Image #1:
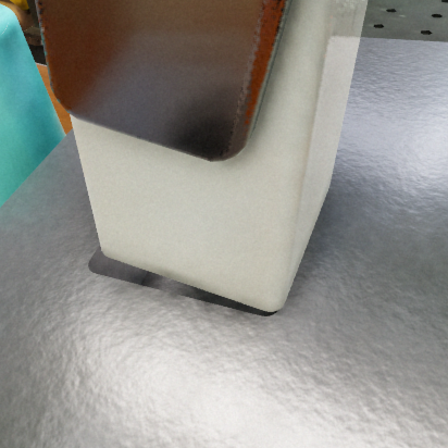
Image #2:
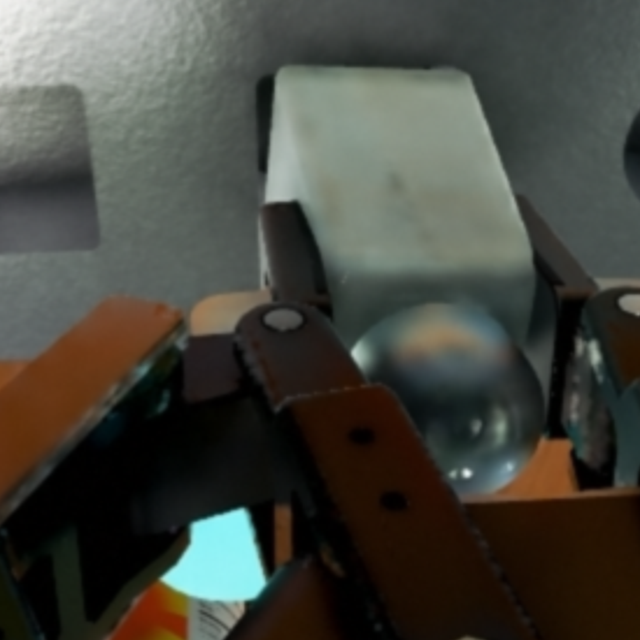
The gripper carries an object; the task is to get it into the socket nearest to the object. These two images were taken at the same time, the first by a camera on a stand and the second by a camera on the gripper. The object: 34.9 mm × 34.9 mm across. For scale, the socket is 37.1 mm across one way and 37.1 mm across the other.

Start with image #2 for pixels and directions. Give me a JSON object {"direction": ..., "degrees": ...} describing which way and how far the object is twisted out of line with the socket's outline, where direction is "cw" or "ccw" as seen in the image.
{"direction": "cw", "degrees": 5.6}
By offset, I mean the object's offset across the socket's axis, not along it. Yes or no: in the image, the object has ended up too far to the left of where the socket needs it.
No
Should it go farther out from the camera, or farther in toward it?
Farther out from the camera, 3.0 mm.
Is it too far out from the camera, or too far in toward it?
Too far in toward the camera, 3.0 mm.
